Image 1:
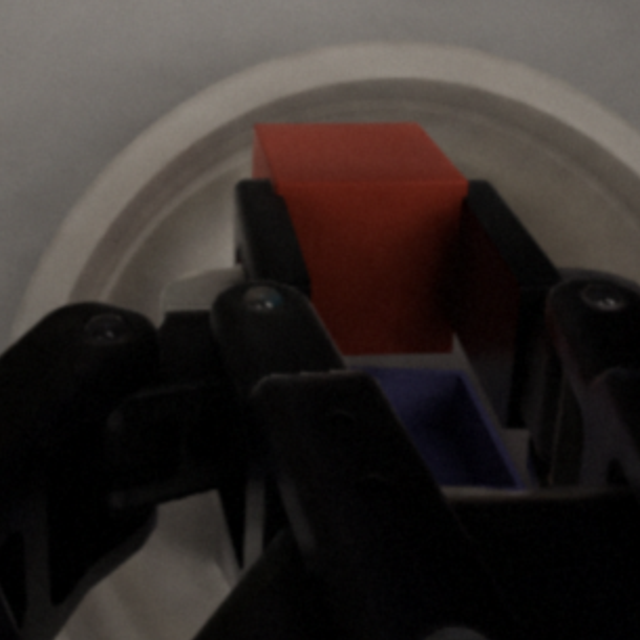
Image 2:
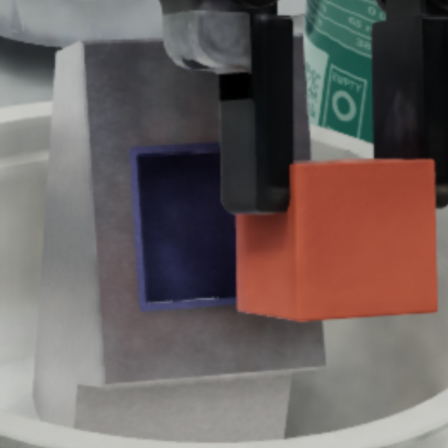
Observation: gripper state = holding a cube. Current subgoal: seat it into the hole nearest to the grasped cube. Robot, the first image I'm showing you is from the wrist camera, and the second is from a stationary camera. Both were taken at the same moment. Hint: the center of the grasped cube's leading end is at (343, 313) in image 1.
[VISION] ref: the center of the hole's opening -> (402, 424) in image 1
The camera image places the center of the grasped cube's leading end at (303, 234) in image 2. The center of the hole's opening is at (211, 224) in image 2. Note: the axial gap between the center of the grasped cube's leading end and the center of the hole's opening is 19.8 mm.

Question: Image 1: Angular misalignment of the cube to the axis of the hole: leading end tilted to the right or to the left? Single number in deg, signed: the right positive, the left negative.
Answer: 6

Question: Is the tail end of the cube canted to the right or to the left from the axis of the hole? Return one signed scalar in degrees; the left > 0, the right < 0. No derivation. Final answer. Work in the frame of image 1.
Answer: 6

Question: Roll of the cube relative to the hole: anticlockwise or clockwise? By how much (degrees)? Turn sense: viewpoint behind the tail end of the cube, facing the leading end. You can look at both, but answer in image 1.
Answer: 1 deg clockwise

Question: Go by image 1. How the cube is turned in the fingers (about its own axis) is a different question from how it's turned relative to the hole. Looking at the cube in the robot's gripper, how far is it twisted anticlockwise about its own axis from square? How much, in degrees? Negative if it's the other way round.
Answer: 1

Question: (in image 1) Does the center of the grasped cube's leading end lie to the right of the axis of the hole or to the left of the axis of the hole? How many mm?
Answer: 13 mm left

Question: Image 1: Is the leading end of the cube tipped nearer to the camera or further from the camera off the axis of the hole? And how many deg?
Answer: 4 deg nearer

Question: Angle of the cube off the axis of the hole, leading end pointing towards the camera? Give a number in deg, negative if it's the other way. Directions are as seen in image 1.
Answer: 4
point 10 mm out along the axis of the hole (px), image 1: (412, 376)
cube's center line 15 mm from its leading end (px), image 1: (347, 231)
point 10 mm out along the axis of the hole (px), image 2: (226, 222)
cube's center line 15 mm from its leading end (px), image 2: (335, 238)
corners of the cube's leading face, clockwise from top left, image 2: (234, 162), (368, 158), (370, 303), (236, 311)
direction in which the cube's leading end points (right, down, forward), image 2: [-0.38, -0.03, 0.92]
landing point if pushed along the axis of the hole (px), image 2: (271, 237)
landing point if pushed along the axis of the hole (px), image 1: (327, 409)

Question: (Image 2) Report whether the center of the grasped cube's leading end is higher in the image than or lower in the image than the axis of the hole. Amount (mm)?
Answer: 4 mm lower

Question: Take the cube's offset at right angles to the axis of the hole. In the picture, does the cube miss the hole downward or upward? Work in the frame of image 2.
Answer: It misses downward in the picture.
